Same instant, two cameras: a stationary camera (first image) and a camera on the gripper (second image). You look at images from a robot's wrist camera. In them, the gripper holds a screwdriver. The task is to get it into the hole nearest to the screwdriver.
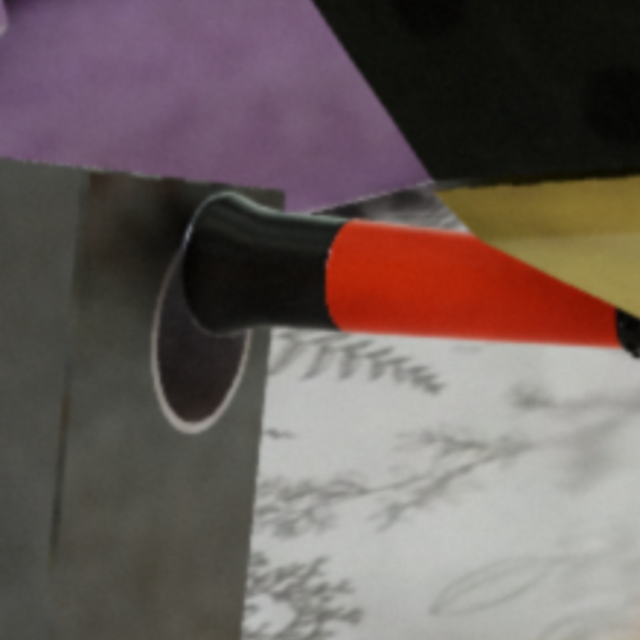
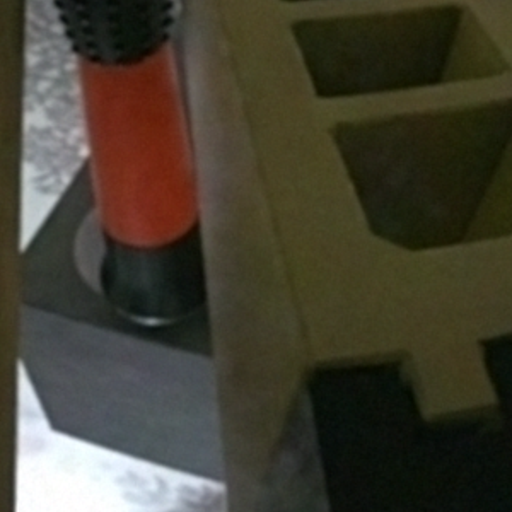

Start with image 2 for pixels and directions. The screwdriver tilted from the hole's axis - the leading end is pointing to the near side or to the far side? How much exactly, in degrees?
4° to the far side

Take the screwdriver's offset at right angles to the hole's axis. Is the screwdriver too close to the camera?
Yes.

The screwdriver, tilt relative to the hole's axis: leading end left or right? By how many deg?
2° left
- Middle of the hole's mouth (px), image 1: [205, 328]
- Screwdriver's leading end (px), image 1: [212, 263]
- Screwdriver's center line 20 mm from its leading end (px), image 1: [376, 278]
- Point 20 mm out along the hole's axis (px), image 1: [368, 352]
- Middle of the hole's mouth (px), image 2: [159, 240]
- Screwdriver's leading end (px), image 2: [160, 278]
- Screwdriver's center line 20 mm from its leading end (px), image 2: [146, 193]
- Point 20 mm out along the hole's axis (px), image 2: [140, 149]
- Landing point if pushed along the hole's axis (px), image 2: [162, 286]
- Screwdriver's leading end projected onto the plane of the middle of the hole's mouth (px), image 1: [195, 261]

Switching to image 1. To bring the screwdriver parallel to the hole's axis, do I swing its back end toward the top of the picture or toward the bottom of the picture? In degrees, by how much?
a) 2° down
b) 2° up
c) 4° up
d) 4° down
a
